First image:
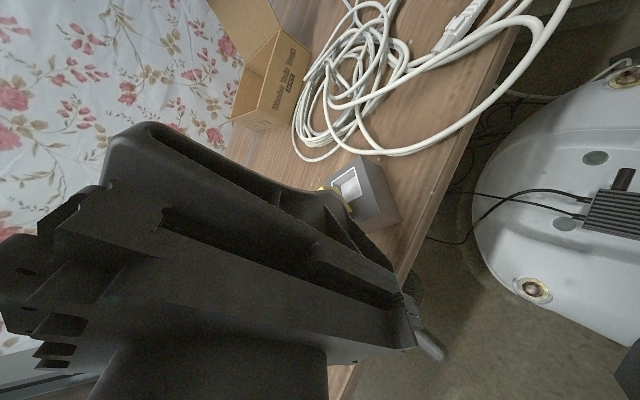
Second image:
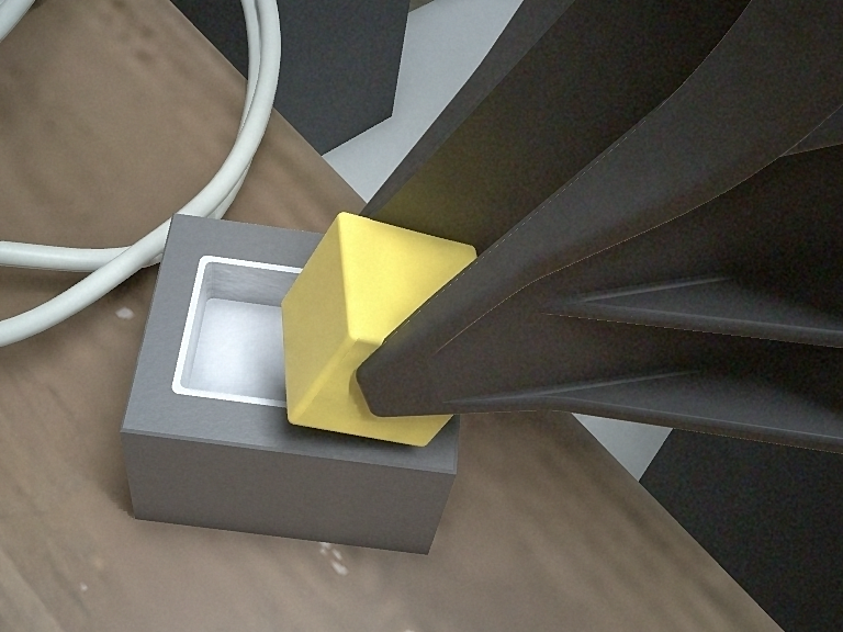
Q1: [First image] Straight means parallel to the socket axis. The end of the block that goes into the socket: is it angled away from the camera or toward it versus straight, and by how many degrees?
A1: Away from the camera, 19.6°
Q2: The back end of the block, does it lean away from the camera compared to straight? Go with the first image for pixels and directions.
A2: No
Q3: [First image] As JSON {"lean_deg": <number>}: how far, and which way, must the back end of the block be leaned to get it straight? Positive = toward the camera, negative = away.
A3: {"lean_deg": -19.6}
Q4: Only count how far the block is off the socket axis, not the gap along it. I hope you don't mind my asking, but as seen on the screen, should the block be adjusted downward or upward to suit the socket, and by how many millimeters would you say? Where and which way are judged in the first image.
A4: Upward, 19 mm
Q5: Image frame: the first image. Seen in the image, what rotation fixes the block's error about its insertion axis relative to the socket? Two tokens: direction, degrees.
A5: clockwise 9.4
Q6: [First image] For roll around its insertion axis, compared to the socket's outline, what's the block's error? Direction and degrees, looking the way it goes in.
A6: Counterclockwise 9.4°
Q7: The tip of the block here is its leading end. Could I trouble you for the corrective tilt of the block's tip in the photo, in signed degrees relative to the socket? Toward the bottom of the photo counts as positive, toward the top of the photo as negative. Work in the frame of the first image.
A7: +8.8°
